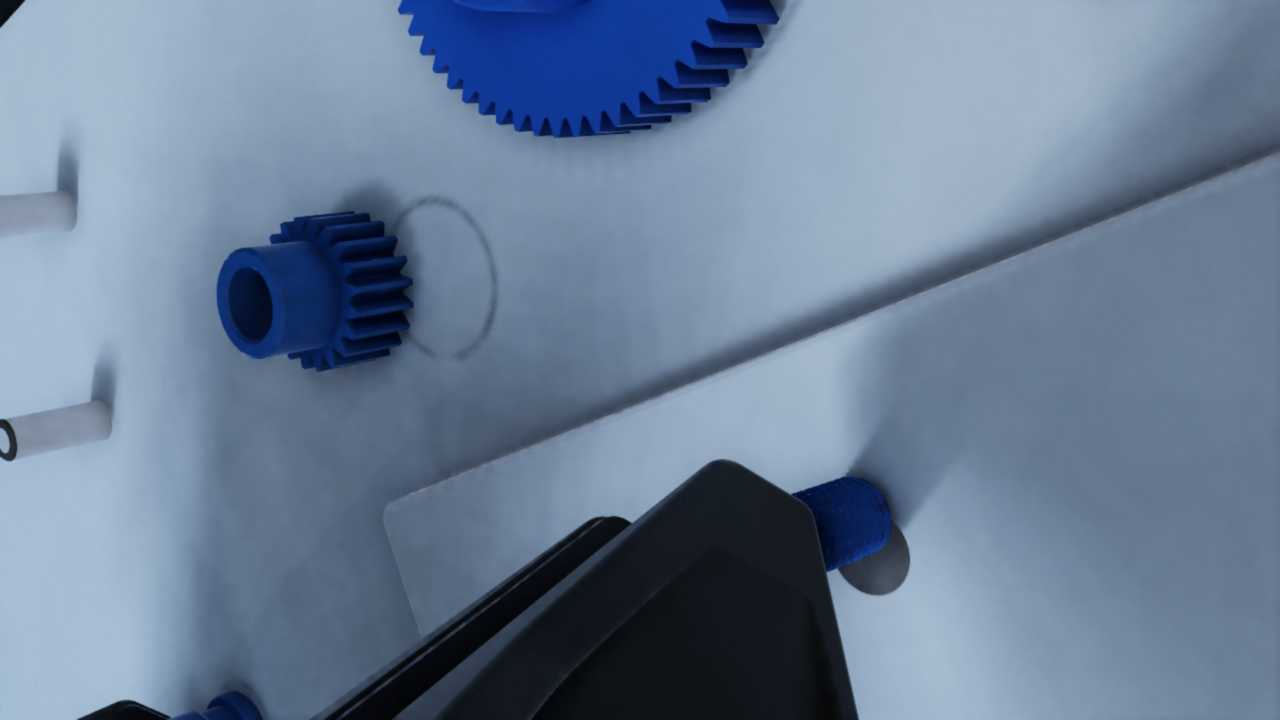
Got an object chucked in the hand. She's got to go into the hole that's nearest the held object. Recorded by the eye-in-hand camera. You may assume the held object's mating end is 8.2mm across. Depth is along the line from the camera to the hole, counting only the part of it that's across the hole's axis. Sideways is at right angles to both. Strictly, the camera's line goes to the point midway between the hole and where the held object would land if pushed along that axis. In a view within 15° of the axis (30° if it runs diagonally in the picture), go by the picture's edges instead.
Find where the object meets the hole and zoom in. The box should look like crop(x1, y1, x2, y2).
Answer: crop(710, 370, 960, 620)
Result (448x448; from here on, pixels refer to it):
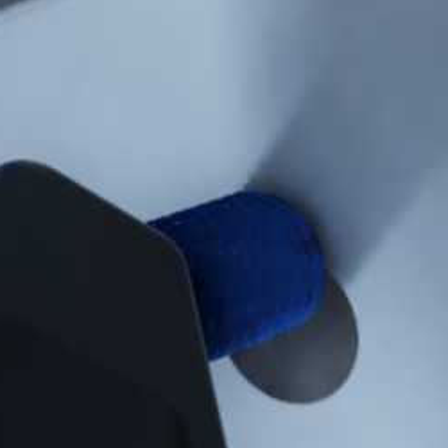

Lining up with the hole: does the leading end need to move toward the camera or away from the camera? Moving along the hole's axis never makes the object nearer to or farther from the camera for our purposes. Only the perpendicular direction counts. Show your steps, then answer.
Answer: Leading end at [264, 260], hole at [285, 327]
Gap along the axis ≈ 1.9 mm
Pushed straight in, it lands at [280, 252]
Its miss has a component of 29.8 px toward the camera
Scale that way ≈ 14.41 px/mm
Offset = 29.8 / 14.41 = 2.1 mm
Answer: Away

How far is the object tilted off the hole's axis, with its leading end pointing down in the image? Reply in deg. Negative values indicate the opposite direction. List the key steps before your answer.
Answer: Leading end at [264, 260]
10 mm back along its center line: [165, 297]
If it were straight, that would be at [168, 306]
The difference has a component of 9.9 px up in the image
At about 18.85 px/mm, that's 9.9 / 18.85 = 0.5 mm
Its back end leans asin(0.5 / 10) = 3° that way, so its leading end points down in the image
Answer: 3

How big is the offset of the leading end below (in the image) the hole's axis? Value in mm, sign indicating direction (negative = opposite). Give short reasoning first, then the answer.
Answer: Leading end at [264, 260], hole at [285, 327]
Gap along the axis ≈ 1.9 mm
Pushed straight in, it lands at [280, 252]
Its miss has a component of 68.7 px up in the image
Scale that way ≈ 17.69 px/mm
Offset = 68.7 / 17.69 = 3.9 mm
Answer: -3.9

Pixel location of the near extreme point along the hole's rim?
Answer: [345, 298]

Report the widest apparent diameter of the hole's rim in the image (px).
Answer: 159

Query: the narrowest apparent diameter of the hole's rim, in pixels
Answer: 127

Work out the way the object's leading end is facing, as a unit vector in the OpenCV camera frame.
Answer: [0.65, -0.11, 0.75]

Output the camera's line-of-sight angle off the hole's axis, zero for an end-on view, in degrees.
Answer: 35

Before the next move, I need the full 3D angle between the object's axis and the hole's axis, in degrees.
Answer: 3
